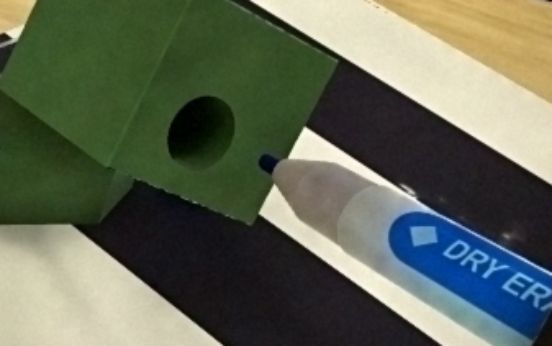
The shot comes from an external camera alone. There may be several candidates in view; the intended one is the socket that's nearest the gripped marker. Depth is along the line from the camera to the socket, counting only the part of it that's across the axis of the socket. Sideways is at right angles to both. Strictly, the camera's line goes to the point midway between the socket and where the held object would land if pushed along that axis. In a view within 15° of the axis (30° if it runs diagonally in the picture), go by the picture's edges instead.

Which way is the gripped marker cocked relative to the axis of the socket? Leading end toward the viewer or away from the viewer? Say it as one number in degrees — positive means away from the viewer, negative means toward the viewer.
-1

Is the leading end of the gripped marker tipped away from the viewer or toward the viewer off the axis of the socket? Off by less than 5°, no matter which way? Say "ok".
ok

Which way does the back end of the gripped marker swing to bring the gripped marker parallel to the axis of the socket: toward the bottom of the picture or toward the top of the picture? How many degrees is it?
0°

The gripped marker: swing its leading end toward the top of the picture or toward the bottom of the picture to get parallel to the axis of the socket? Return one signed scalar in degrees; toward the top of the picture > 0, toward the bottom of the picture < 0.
0

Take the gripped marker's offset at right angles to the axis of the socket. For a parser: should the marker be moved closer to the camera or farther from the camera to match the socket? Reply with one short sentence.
It should be moved closer to the camera.

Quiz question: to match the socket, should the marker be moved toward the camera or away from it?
Toward it
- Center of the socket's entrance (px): (201, 133)
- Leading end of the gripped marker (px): (262, 159)
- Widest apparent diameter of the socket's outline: 79 px
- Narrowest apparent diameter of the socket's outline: 62 px
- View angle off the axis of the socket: 37°
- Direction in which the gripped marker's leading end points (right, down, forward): [-0.42, -0.37, 0.83]
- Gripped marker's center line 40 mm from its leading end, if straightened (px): (477, 281)
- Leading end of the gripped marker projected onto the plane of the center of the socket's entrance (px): (246, 150)
